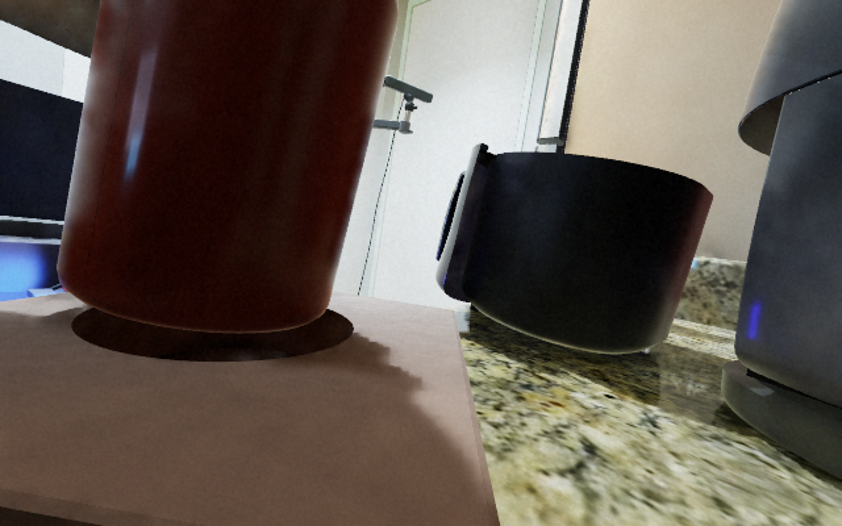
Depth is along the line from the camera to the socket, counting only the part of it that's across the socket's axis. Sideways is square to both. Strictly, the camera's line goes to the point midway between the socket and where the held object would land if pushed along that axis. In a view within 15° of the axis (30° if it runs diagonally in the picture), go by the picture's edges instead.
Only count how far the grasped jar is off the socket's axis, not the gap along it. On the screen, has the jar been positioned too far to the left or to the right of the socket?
It has been positioned too far to the left.
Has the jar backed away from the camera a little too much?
Yes
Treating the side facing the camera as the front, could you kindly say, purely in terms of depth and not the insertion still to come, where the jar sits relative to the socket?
Behind it
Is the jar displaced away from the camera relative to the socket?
Yes
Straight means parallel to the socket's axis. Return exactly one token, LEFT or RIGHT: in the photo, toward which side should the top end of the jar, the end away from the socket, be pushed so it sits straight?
LEFT
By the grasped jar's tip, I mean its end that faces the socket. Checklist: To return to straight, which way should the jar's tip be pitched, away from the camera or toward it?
The tip should be pitched 5° toward the camera.
